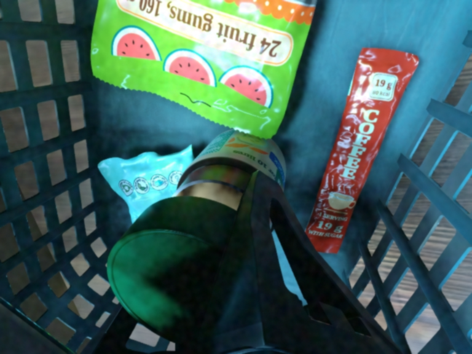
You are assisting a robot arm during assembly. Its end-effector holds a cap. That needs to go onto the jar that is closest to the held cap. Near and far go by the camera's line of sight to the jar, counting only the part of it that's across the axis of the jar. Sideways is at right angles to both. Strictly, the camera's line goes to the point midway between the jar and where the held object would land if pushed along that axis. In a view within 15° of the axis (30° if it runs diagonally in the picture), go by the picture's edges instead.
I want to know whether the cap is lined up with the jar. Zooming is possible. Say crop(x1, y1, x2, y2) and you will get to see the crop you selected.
crop(90, 130, 310, 350)
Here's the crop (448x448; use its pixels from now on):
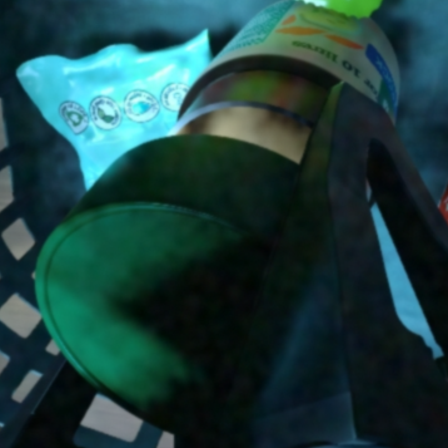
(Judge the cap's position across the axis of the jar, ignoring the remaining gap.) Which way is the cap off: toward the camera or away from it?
Toward the camera, 5.5 mm.
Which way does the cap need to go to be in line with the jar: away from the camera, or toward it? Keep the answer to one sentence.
It needs to go away from the camera.
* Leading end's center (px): (229, 265)
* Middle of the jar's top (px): (257, 197)
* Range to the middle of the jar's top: 15.5 cm
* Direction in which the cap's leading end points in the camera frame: [0.24, -0.46, 0.86]
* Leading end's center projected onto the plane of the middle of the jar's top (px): (266, 184)
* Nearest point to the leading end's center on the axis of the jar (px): (218, 279)
